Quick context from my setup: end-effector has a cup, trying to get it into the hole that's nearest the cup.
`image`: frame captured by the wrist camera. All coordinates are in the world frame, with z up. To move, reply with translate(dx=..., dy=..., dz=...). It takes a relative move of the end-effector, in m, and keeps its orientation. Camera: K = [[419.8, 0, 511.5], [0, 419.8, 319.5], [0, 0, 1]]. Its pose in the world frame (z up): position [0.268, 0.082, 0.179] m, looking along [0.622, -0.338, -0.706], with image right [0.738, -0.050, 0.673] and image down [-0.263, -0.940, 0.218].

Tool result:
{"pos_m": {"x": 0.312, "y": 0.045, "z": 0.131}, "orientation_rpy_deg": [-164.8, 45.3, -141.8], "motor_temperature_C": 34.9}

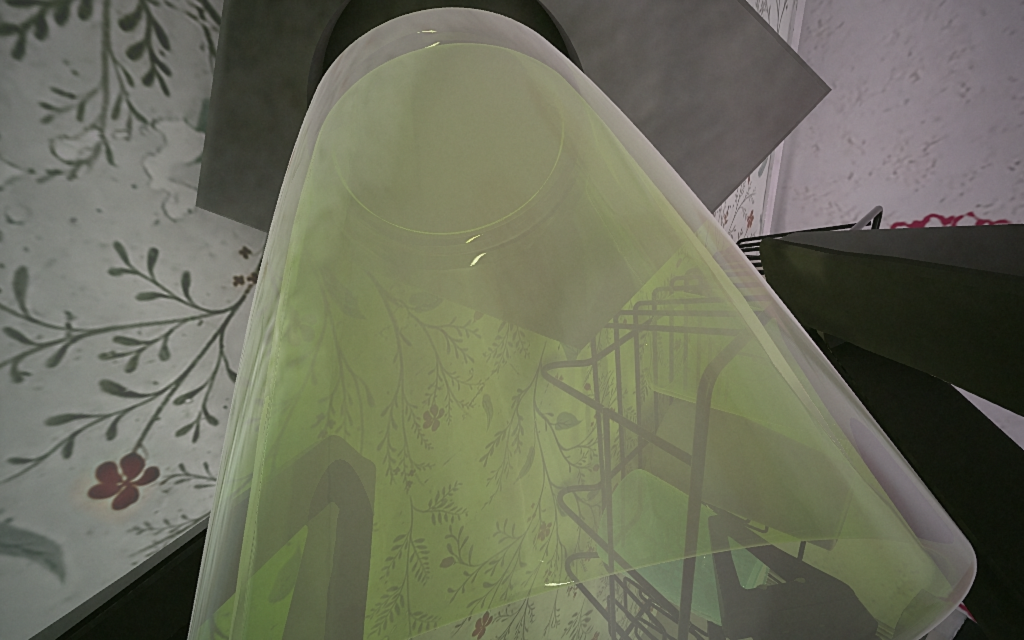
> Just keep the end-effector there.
translate(dx=0.000, dy=0.000, dz=0.000)

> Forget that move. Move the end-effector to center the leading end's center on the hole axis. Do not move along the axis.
translate(dx=0.000, dy=-0.001, dz=0.000)
